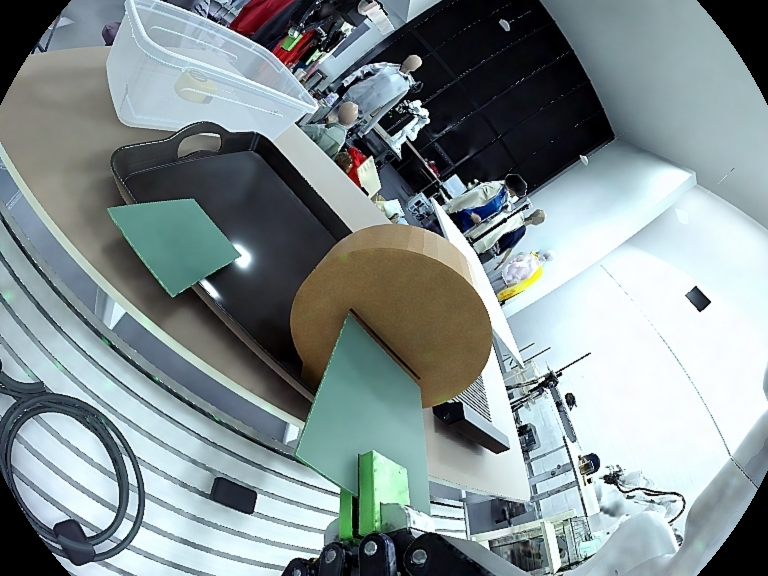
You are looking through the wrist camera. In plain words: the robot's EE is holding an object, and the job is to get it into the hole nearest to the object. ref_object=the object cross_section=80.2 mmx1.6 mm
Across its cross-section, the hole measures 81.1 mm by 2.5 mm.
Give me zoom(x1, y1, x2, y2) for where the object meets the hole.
zoom(230, 310, 460, 540)
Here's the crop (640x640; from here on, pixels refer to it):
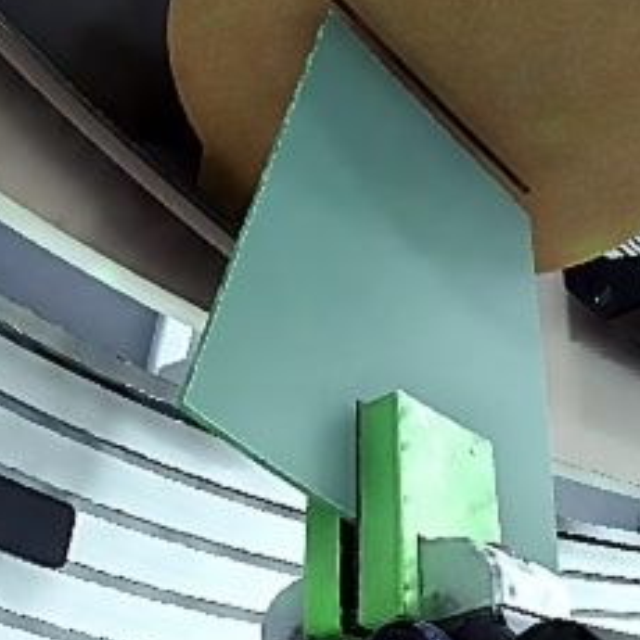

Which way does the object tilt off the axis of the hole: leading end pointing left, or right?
Left

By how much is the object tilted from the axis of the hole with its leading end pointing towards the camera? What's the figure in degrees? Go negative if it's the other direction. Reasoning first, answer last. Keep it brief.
If it were straight, the object would be seen about 42° from end-on
It's seen about 31° from end-on
Its back end leans 42 - 31 = 11° towards the camera, so its leading end points away from the camera
Answer: -11

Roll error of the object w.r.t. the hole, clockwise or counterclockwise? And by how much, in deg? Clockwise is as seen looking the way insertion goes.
Counterclockwise, 1°

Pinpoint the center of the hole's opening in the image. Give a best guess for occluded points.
[438, 103]

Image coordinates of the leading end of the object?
[433, 121]

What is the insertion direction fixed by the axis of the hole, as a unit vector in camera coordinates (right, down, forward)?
[0.15, -0.47, 0.87]

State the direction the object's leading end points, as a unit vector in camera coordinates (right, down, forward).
[0.04, -0.32, 0.95]

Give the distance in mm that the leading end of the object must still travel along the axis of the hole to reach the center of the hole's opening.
8.0 mm

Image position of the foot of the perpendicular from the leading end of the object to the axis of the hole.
[434, 122]

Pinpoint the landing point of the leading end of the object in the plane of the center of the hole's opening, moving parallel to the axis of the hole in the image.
[438, 102]

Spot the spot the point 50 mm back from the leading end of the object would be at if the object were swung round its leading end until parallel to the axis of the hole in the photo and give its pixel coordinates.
[400, 272]

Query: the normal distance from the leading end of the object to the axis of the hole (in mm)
0.3 mm
